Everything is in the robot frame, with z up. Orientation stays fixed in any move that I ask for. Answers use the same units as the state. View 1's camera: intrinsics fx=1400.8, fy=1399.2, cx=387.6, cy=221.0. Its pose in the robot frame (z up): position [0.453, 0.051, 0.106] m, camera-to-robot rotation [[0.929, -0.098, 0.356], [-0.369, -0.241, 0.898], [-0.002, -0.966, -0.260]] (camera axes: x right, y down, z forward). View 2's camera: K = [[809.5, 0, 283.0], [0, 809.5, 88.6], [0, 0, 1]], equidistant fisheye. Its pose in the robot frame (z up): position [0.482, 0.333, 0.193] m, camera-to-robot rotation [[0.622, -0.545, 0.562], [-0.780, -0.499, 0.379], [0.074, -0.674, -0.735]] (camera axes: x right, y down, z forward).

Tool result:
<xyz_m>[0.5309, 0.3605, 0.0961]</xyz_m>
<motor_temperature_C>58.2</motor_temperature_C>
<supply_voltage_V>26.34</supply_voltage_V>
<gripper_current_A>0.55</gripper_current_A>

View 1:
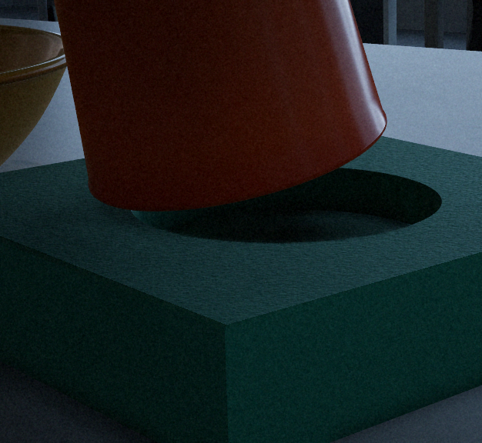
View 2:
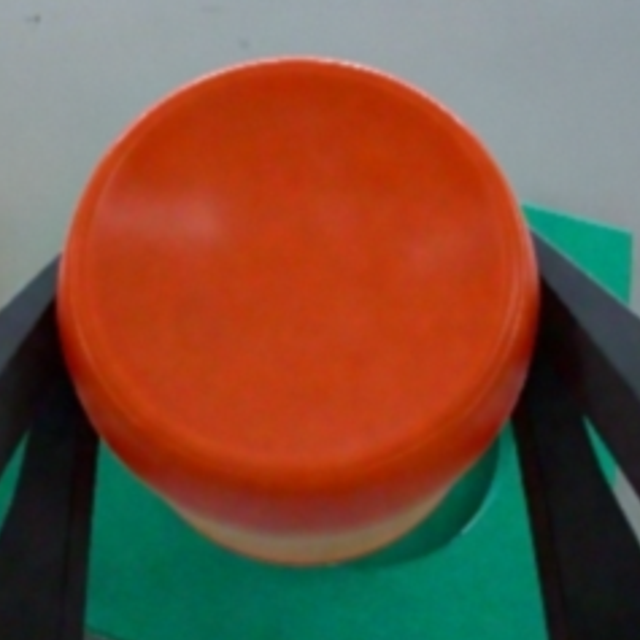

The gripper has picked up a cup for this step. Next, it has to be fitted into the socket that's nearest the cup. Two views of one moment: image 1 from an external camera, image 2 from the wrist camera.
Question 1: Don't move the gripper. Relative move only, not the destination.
[0.0000, 0.0000, 0.0000]
